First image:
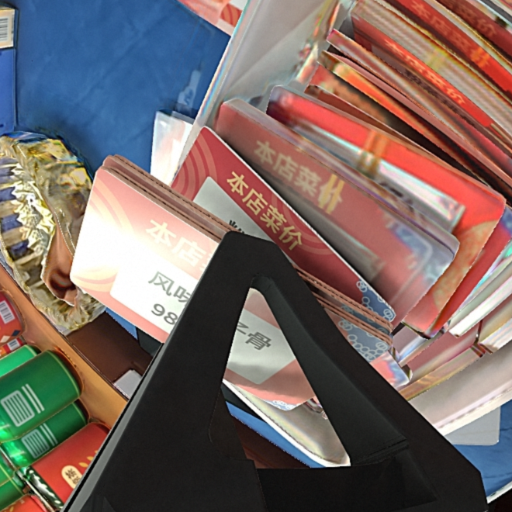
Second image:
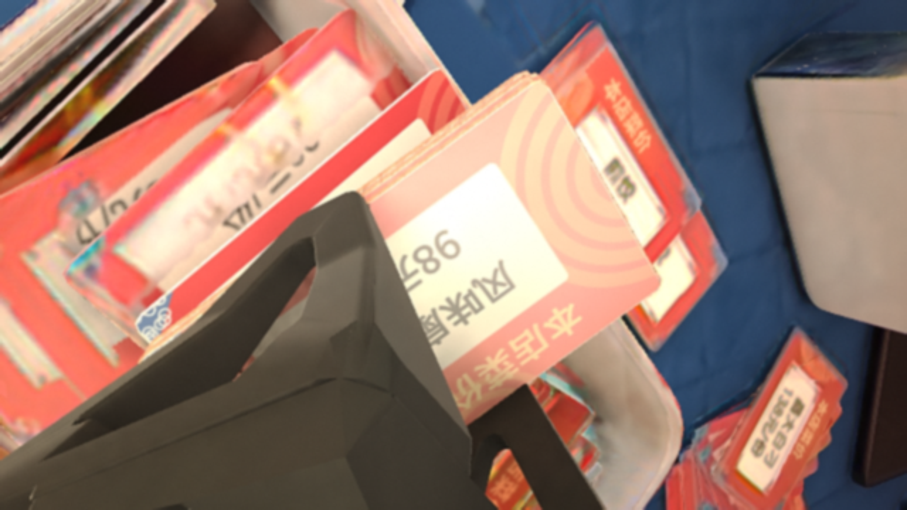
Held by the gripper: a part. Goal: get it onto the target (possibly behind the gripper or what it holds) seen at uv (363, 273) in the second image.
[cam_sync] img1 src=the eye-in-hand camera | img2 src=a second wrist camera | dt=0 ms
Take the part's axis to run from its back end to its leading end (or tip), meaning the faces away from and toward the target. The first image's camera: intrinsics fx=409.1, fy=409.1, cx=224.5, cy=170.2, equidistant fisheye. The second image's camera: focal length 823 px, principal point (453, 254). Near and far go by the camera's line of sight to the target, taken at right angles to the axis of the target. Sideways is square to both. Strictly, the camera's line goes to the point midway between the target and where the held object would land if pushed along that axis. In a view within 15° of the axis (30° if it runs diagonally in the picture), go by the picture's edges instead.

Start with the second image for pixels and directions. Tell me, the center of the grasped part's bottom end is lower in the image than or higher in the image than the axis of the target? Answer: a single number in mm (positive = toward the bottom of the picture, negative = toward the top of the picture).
1

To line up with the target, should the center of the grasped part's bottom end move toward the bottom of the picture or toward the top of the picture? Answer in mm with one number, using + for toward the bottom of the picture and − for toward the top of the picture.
-1

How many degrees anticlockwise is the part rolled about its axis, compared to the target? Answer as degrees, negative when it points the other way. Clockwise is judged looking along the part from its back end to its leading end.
2.4

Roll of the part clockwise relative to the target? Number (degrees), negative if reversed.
-2.4

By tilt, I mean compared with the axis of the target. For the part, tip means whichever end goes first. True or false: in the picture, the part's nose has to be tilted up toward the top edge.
False

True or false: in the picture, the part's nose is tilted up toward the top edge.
True

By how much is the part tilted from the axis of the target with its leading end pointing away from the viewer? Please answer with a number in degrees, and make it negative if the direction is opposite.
6.0

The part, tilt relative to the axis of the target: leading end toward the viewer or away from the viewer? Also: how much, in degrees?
away, 6.0°
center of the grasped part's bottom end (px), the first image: (217, 297)
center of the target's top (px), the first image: (256, 263)
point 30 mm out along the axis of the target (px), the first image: (202, 307)
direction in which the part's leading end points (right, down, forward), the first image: [0.35, -0.47, 0.81]
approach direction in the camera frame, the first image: [0.59, -0.28, 0.75]
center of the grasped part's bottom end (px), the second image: (413, 305)
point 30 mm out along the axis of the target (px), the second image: (427, 307)
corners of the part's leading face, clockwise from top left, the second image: (140, 347), (527, 64), (647, 270), (318, 508)
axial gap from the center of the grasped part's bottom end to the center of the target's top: 24 mm
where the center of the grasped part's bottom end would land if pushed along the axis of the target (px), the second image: (364, 279)
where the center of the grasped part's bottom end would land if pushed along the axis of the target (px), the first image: (259, 263)
